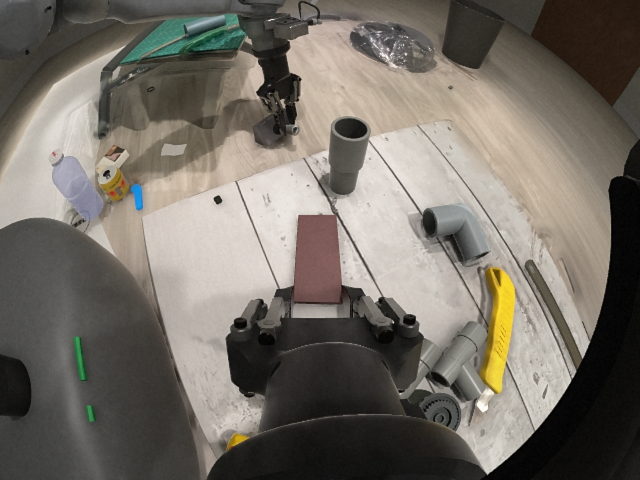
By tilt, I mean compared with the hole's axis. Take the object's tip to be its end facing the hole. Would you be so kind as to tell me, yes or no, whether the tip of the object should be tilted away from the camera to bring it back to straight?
Yes

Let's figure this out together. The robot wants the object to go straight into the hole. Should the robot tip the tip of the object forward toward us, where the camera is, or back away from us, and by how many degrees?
Back away from us, 11 degrees.

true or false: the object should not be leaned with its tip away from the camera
false
